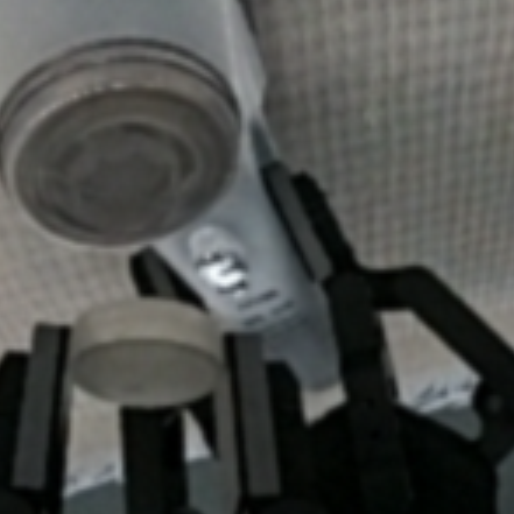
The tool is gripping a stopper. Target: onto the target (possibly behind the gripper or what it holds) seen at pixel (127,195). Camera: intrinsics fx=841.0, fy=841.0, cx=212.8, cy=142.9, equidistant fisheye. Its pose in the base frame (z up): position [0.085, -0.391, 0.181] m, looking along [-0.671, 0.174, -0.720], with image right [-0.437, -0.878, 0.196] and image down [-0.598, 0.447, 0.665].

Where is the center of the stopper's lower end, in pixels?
[146, 338]

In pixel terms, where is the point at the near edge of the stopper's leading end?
[137, 298]

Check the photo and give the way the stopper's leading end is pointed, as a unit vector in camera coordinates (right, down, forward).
[-0.03, -0.74, 0.67]

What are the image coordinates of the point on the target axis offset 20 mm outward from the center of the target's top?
[140, 268]

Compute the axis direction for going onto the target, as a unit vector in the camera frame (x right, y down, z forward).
[-0.20, -0.67, 0.72]

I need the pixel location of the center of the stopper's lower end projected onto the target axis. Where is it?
[146, 303]

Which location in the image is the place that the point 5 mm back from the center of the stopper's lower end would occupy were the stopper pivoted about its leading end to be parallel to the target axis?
[149, 359]

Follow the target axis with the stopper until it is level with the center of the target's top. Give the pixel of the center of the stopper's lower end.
[127, 231]

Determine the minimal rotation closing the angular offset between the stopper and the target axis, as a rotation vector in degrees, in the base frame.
[11, 0, 0]

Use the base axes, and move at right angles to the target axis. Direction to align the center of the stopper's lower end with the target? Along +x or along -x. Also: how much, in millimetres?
+x, 10 mm

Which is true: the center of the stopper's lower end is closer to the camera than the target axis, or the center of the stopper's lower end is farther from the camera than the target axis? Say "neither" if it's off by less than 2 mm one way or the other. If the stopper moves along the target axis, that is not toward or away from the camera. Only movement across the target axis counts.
farther

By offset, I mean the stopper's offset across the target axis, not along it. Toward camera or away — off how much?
11 mm away from the camera.

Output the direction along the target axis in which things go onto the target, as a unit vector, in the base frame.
[0.00, 0.00, -1.00]

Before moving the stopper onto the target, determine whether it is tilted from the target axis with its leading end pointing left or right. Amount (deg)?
right, 10°

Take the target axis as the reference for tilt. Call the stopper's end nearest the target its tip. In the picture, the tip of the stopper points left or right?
right
